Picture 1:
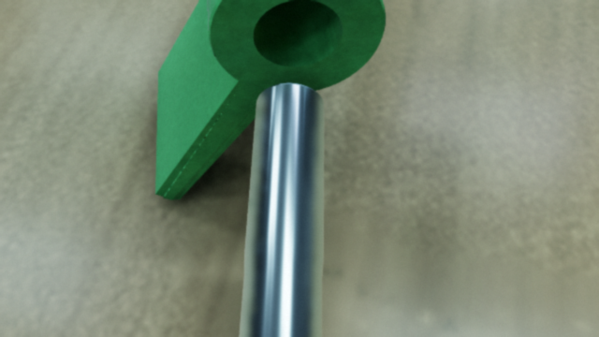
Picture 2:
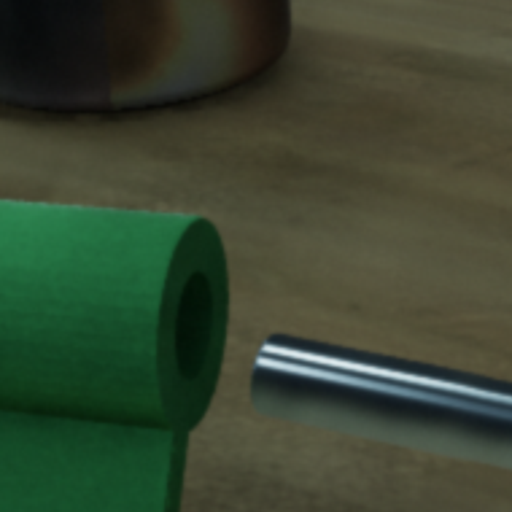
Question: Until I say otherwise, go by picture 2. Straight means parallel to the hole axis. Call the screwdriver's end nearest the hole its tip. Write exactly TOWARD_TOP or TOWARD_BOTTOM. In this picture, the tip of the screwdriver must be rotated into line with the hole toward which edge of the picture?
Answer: TOWARD_BOTTOM

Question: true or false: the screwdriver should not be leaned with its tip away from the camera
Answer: true

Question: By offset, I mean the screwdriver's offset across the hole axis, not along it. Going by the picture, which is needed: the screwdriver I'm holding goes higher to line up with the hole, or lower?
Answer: higher

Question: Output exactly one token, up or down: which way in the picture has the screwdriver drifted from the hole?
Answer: down

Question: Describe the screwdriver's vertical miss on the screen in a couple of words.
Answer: Too far down
